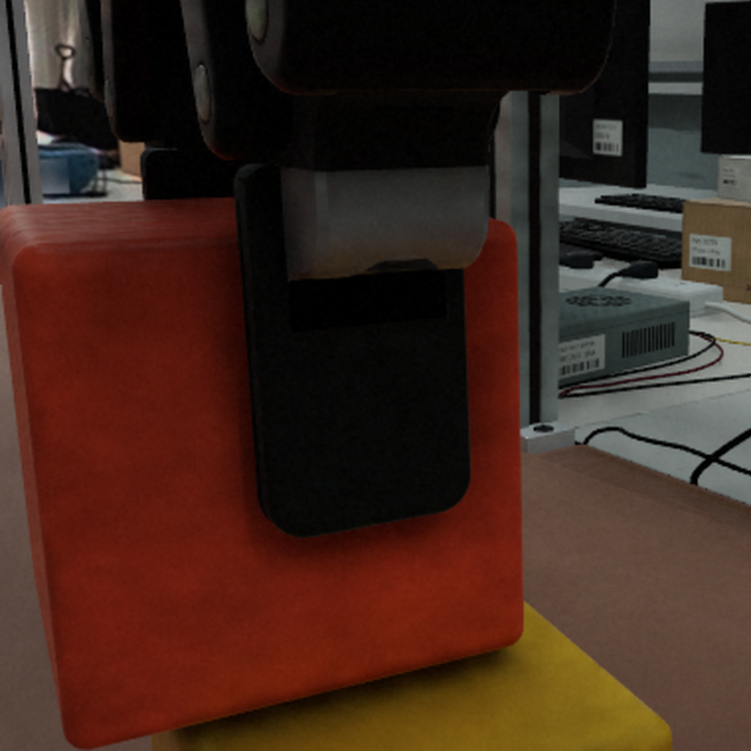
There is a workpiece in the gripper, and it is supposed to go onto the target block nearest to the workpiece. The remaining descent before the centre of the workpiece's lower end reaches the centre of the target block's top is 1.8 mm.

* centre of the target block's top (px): (393, 676)
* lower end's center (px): (268, 615)
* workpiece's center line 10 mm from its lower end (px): (263, 542)
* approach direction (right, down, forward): [-0.02, 0.98, 0.22]
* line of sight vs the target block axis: 62 degrees
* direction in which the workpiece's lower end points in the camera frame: [0.00, 0.98, 0.21]
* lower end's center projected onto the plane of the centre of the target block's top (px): (269, 628)
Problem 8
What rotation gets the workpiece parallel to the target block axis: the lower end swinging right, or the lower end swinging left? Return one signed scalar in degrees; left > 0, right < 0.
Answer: 1
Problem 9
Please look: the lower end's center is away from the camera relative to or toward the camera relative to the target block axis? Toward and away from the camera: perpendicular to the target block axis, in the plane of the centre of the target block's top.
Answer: away
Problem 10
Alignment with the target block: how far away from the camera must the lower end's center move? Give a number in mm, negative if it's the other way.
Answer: -16.6
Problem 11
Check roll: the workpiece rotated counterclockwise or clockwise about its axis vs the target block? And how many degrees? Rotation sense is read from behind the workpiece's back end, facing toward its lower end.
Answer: clockwise, 1 degree
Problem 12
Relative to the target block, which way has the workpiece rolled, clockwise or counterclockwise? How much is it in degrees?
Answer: clockwise, 1 degree
